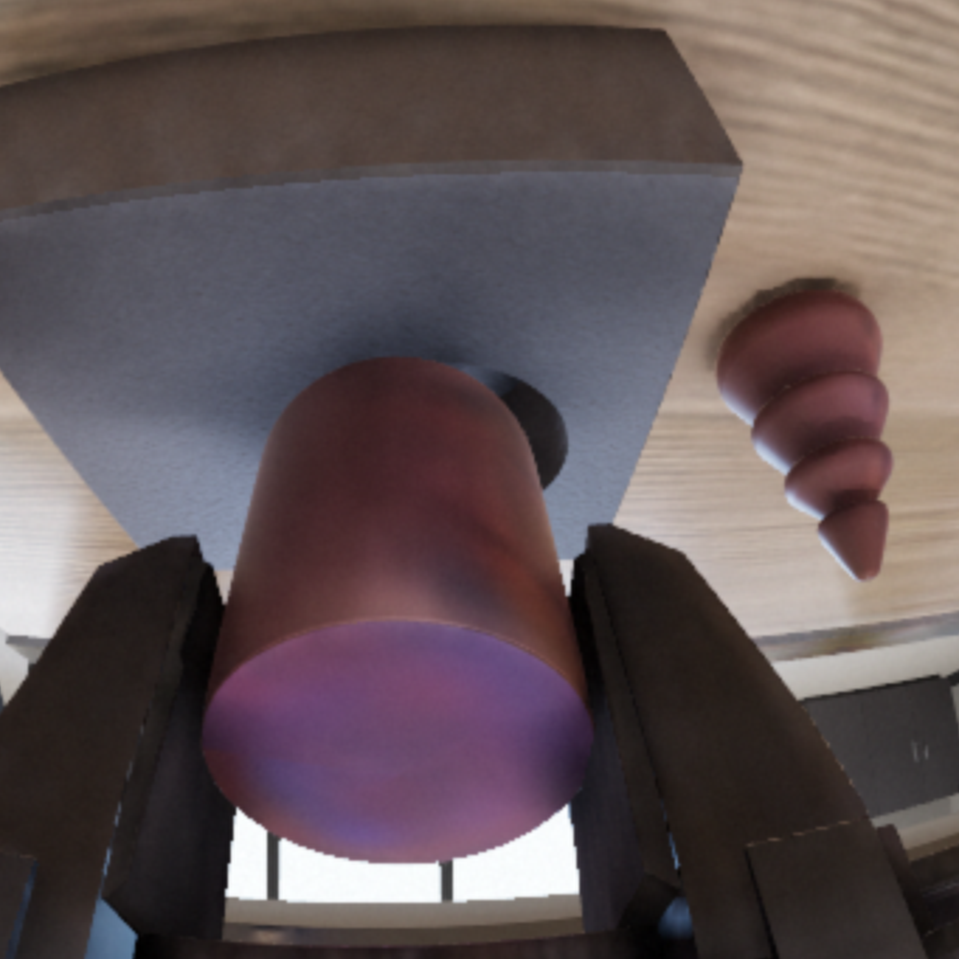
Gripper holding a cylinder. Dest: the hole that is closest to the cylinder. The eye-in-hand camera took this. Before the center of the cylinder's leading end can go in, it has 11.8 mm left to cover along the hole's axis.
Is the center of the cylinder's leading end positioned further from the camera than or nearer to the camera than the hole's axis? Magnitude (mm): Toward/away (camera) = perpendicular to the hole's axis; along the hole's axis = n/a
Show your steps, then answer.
Leading end at (398, 498), hole at (434, 460)
Gap along the axis ≈ 11.8 mm
Pushed straight in, it lands at (397, 421)
Its miss has a component of 40.0 px nearer to the camera
Scale that way ≈ 3.77 px/mm
Offset = 40.0 / 3.77 = 10.6 mm
=> 10.6 mm nearer

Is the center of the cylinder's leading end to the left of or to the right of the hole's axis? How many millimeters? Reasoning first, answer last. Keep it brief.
Leading end at (398, 498), hole at (434, 460)
Gap along the axis ≈ 11.8 mm
Pushed straight in, it lands at (397, 421)
Its miss has a component of 36.0 px to the left
Scale that way ≈ 7.03 px/mm
Offset = 36.0 / 7.03 = 5.1 mm
=> 5.1 mm left

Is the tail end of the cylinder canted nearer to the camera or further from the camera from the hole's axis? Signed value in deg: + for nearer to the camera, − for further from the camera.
24
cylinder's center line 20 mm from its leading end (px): (396, 611)
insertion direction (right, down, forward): [-0.01, -0.84, 0.54]
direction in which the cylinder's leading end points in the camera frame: [0.00, -0.54, 0.84]
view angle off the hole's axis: 59 degrees
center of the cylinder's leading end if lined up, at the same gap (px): (437, 532)
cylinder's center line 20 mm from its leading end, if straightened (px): (399, 648)
